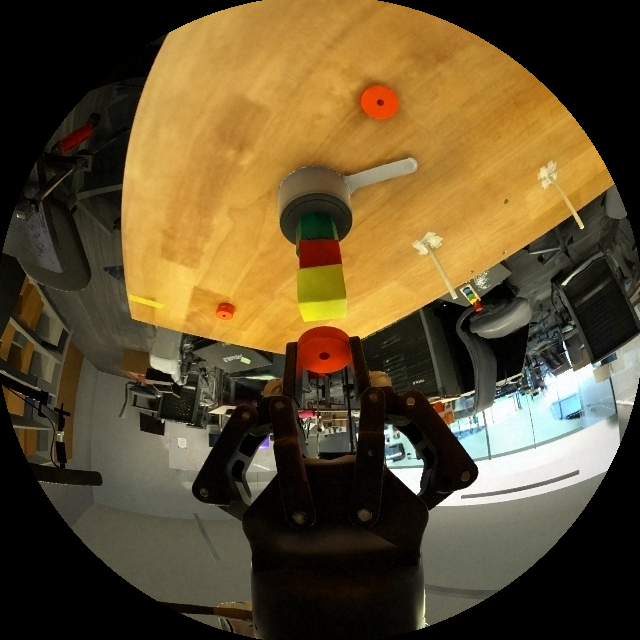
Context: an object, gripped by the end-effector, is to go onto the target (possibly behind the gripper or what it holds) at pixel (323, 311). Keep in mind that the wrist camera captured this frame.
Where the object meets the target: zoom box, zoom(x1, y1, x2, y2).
zoom(250, 250, 360, 360)
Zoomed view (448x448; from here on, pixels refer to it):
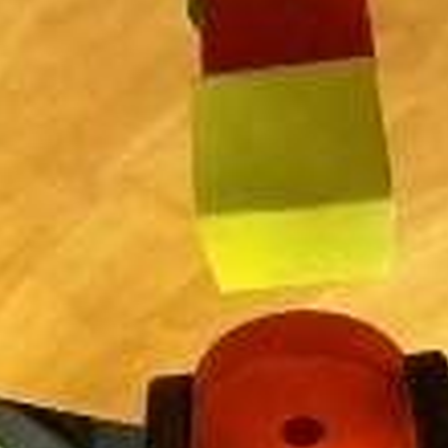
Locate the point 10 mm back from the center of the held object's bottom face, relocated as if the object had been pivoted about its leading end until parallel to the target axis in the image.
(306, 445)
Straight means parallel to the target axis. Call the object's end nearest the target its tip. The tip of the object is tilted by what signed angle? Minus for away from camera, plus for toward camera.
-21°
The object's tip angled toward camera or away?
away
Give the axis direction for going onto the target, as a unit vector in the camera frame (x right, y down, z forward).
[-0.07, -0.88, 0.48]
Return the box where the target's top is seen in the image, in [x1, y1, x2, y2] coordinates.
[192, 197, 395, 296]
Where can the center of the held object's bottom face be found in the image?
(302, 387)
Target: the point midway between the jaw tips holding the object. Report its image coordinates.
(302, 395)
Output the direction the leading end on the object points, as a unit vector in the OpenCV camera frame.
[-0.03, -0.65, 0.76]
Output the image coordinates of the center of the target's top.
(300, 250)
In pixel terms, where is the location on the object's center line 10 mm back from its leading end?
(304, 434)
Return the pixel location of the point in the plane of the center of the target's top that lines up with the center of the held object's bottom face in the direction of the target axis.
(290, 245)
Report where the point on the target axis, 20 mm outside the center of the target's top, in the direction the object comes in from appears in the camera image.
(309, 352)
